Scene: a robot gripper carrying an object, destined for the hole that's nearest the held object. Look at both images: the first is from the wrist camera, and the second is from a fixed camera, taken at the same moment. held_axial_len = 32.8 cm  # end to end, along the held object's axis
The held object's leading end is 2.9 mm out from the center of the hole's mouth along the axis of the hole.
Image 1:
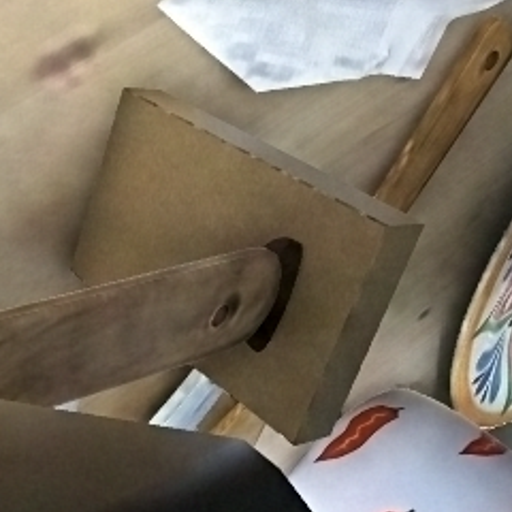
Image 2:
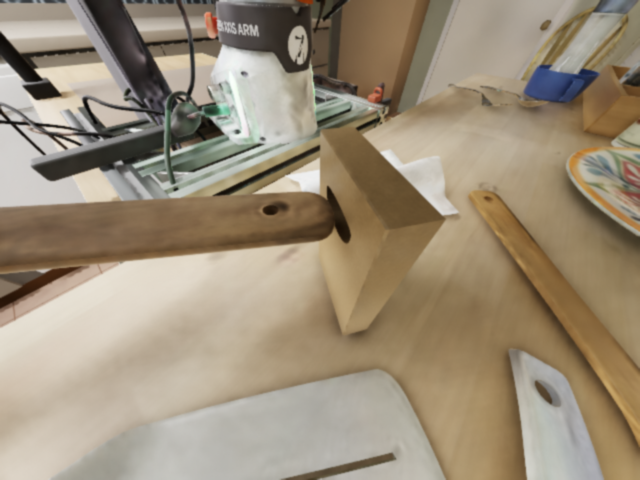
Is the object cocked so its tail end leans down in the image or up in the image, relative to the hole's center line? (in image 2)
up
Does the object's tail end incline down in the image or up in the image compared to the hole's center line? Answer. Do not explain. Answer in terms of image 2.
up
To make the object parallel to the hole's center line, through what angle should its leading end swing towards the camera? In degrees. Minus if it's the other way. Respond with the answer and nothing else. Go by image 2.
5
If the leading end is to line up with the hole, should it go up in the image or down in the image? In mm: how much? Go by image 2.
0.5 mm down
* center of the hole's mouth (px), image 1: (265, 291)
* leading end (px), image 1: (259, 289)
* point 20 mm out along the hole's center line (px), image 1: (213, 298)
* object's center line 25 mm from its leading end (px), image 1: (201, 306)
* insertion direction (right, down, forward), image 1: [0.79, -0.06, 0.61]
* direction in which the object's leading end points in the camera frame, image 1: [0.72, -0.13, 0.68]
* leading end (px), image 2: (329, 215)
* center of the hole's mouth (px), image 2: (336, 215)
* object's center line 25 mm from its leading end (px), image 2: (269, 220)
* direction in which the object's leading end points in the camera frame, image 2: [0.96, -0.11, 0.27]
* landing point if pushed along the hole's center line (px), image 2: (336, 214)
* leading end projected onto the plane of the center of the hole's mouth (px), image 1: (267, 289)
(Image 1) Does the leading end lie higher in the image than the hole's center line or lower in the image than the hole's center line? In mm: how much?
0.5 mm higher
